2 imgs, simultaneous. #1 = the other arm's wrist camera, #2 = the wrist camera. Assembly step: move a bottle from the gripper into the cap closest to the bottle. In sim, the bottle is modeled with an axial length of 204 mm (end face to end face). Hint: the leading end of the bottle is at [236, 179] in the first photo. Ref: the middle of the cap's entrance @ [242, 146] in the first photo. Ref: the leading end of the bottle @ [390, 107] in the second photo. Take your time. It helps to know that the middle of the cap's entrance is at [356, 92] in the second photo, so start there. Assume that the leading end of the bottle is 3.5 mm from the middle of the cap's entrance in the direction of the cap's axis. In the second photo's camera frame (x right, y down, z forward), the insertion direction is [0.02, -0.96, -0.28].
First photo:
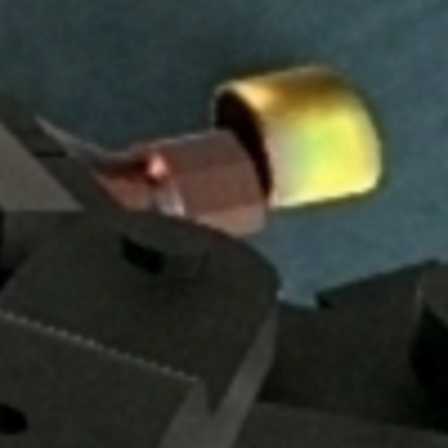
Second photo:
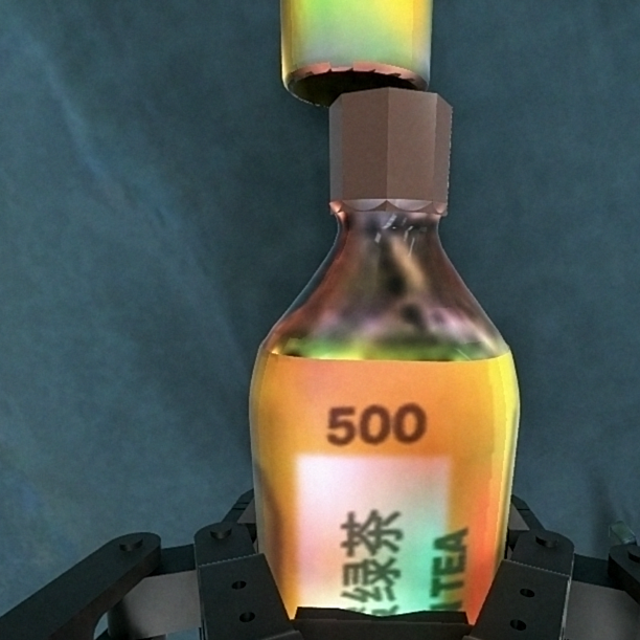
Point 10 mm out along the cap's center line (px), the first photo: [204, 153]
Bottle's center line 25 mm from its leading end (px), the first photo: [142, 198]
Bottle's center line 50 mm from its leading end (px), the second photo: [385, 327]
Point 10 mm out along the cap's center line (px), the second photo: [355, 140]
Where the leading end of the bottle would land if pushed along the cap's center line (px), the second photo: [390, 89]
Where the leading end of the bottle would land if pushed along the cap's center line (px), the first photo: [250, 177]

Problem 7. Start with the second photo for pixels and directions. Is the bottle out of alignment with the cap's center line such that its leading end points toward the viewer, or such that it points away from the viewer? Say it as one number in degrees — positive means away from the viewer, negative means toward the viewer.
0

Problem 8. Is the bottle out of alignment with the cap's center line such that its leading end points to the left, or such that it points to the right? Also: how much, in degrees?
0°

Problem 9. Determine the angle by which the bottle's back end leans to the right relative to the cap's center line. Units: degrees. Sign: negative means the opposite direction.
0

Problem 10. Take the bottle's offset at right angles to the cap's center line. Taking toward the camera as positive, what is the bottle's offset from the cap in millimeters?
2.6 mm

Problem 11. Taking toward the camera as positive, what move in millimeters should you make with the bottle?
-2.6 mm

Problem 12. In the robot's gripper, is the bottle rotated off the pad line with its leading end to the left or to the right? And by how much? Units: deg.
0°

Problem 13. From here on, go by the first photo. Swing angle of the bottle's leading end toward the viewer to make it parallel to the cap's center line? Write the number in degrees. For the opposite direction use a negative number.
0
